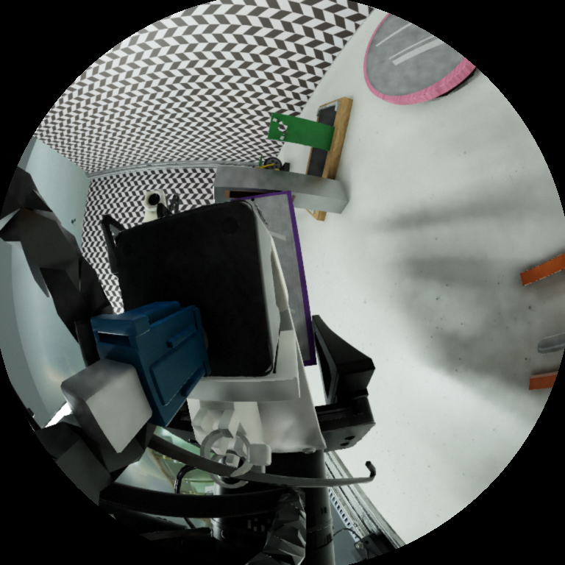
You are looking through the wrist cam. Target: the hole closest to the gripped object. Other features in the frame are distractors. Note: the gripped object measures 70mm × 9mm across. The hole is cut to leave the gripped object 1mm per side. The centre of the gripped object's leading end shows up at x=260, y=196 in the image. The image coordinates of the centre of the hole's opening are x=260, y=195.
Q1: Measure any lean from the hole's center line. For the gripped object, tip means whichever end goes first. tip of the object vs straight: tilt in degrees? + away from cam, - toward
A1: -5°
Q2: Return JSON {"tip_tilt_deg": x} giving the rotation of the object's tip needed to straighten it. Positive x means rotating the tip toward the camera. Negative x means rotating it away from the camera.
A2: {"tip_tilt_deg": -5}
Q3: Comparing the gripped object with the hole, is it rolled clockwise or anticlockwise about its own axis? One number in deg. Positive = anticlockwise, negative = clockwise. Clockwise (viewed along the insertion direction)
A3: +18
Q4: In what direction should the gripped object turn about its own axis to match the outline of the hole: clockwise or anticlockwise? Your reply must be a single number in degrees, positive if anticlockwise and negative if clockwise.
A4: -18
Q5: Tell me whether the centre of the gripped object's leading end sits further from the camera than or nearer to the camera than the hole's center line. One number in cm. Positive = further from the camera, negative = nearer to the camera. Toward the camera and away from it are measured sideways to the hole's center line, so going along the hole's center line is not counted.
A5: -0.2
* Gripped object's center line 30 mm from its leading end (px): x=261, y=217
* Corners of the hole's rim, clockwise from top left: x=229, y=190, x=291, y=195, x=289, y=201, x=229, y=197
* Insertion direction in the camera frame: [-0.10, -0.92, 0.39]
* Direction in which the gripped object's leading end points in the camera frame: [-0.11, -0.95, 0.30]
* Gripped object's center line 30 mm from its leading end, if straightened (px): x=261, y=215
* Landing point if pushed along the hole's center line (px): x=260, y=194
